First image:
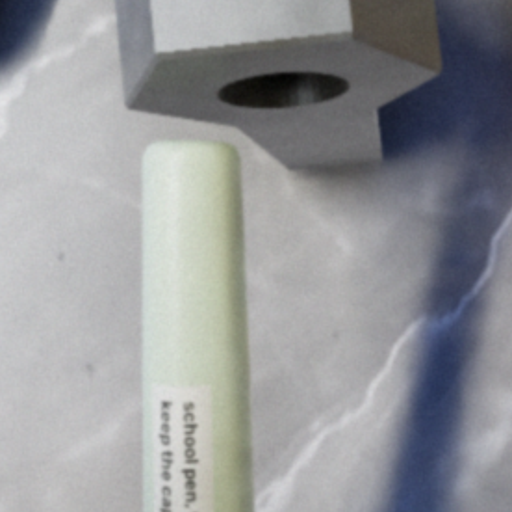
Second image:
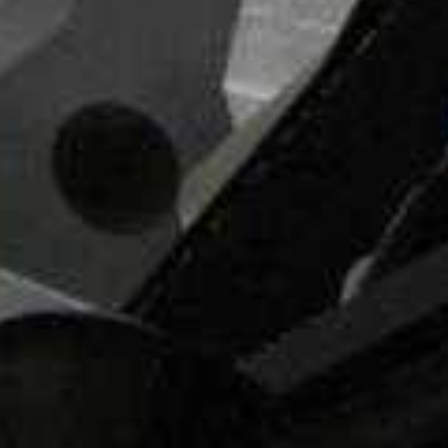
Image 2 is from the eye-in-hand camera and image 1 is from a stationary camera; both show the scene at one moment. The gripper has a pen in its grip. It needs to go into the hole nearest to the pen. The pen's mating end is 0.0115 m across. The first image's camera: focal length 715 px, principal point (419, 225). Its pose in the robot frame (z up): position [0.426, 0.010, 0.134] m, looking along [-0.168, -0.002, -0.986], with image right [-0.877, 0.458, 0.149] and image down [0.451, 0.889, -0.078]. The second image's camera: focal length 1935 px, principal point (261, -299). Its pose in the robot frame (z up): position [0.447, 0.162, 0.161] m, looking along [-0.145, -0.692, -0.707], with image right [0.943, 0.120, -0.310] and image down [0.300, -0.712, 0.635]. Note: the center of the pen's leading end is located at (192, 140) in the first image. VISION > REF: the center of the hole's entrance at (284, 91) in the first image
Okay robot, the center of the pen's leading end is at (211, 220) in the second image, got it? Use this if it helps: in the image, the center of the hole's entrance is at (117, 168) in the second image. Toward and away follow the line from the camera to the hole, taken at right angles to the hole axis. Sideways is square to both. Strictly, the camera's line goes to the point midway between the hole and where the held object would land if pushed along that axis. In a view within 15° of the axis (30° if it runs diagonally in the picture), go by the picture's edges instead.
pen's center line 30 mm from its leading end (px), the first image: (198, 422)
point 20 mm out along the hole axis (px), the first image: (304, 273)
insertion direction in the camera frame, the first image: [-0.12, -0.99, 0.06]
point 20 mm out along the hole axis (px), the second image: (200, 85)
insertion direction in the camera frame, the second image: [-0.45, 0.56, 0.70]
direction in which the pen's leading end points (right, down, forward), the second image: [-0.57, 0.61, 0.55]
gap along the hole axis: 0.50 cm
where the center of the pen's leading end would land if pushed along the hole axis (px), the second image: (189, 239)
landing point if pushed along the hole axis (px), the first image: (187, 92)
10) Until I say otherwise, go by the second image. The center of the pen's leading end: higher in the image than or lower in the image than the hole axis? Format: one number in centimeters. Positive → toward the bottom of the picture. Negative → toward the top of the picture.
+1.02
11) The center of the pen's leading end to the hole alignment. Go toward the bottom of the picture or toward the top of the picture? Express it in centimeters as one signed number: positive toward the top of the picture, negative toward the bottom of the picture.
+1.02
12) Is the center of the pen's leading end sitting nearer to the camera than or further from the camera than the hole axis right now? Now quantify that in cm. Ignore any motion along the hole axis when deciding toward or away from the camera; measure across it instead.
further, 0.10 cm
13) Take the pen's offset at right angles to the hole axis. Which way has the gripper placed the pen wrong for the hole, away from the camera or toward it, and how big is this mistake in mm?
Away from the camera, 1.0 mm.
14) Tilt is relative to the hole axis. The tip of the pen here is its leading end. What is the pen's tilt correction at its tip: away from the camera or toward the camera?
The tip needs 11° away from the camera.
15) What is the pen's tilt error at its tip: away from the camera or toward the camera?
The tip is off by 11° toward the camera.
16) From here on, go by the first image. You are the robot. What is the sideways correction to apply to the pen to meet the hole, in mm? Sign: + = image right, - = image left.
+10.0 mm
